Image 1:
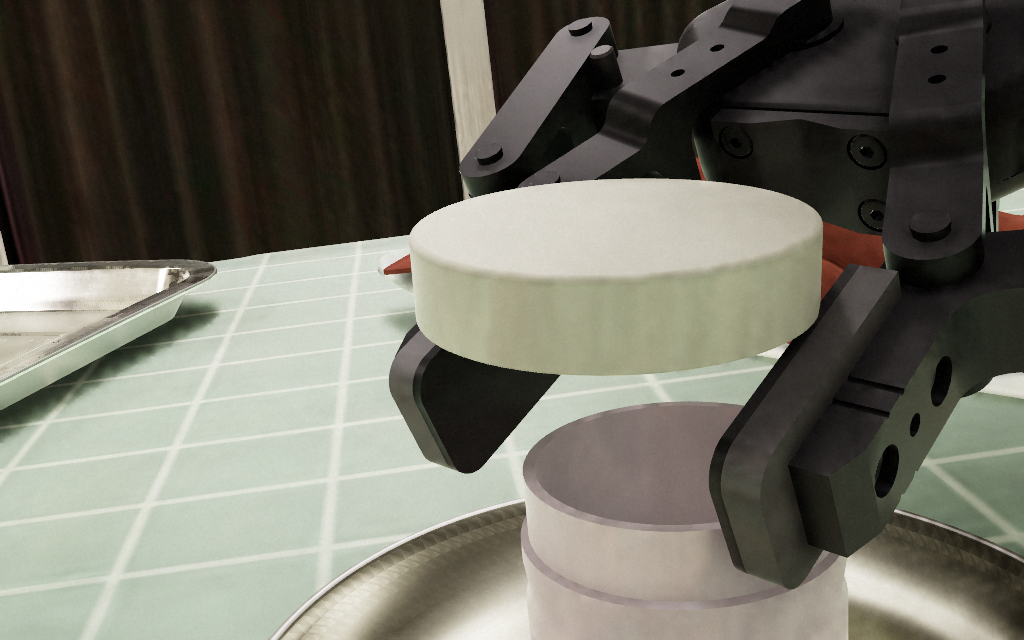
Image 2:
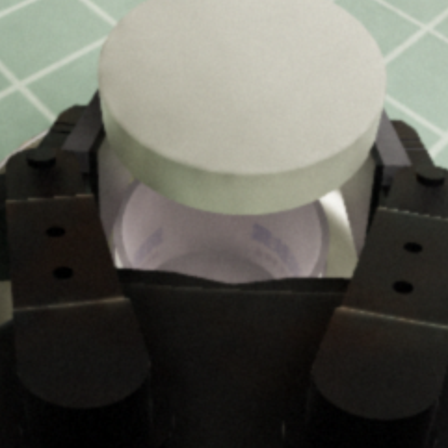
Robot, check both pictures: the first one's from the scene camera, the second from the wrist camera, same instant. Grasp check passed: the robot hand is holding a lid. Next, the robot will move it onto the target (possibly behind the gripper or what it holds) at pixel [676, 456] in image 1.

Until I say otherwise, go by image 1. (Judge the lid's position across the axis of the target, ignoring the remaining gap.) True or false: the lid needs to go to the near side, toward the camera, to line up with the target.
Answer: False
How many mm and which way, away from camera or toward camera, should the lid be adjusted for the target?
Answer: 8 mm away from the camera.
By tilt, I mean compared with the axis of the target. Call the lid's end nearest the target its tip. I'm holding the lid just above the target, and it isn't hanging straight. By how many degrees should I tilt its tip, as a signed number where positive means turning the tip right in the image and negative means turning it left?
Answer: 3°
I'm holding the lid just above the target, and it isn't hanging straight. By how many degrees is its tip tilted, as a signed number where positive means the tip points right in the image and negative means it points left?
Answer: -3°
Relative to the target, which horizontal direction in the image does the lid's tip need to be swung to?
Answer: Right
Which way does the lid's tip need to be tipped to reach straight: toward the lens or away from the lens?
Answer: Toward the lens, by 2°.
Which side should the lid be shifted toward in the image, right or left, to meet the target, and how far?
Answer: Right, 7 mm
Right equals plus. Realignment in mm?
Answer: 7 mm
